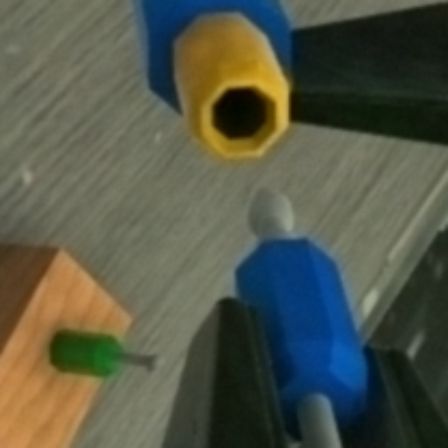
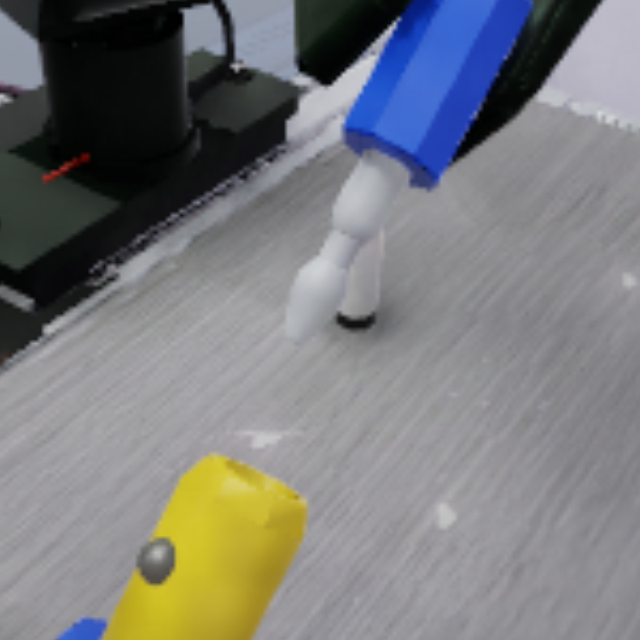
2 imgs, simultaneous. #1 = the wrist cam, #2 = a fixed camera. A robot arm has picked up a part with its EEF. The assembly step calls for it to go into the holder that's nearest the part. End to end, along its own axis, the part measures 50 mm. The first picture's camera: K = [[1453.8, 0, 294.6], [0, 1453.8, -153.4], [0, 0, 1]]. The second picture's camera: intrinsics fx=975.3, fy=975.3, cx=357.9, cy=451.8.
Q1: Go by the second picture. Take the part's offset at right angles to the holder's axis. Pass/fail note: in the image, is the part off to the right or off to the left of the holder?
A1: Off to the left
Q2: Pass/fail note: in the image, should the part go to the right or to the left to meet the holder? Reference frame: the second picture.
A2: To the right
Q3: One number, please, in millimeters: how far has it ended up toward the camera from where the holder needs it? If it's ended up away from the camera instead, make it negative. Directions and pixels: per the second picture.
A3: -1 mm
